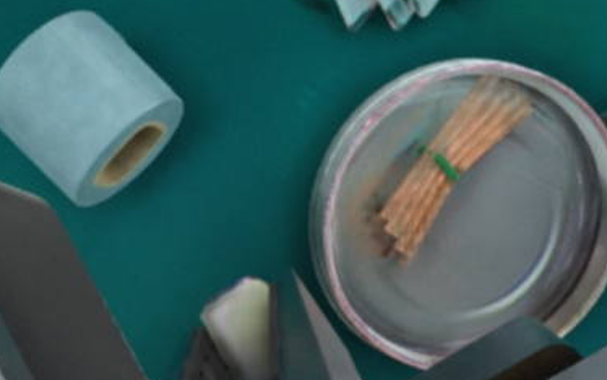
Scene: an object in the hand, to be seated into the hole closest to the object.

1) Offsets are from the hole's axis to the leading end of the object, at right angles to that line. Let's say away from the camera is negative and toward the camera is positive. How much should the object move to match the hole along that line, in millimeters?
-2.2 mm

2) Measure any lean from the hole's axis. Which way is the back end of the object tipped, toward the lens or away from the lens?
Toward the lens

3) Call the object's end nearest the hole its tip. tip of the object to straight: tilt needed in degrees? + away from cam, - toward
-14°

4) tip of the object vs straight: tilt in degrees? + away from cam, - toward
+14°

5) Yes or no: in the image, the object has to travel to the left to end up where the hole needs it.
No

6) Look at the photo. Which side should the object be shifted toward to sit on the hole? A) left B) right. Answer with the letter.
B

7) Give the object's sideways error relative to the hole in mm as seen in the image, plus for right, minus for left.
-5.9 mm

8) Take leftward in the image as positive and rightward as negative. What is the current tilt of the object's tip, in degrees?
-14°

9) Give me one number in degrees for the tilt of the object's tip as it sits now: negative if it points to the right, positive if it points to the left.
-14°
